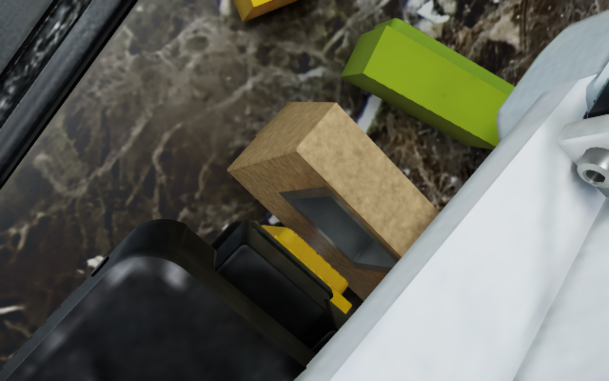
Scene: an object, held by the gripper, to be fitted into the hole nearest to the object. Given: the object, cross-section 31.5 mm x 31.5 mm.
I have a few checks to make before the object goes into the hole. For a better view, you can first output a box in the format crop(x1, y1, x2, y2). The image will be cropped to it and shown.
crop(210, 90, 480, 360)
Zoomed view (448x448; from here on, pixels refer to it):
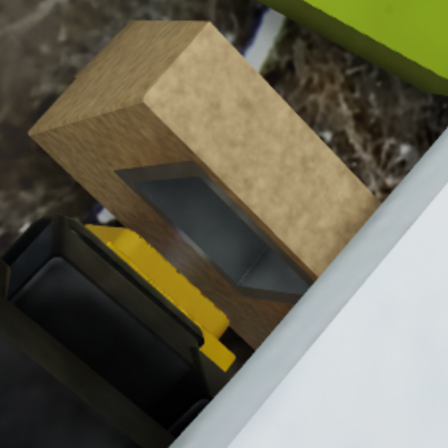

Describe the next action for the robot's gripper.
Move the object 5.4 mm right and 4.4 mm to the far side. Then guide it straight in.

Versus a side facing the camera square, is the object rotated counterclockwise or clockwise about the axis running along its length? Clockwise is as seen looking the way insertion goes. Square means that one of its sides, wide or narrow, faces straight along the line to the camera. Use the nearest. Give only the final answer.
clockwise
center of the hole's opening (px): (220, 236)
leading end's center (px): (155, 271)
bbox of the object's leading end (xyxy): [81, 222, 237, 325]
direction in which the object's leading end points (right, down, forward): [0.61, -0.74, 0.28]
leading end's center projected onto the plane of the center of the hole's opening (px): (202, 213)
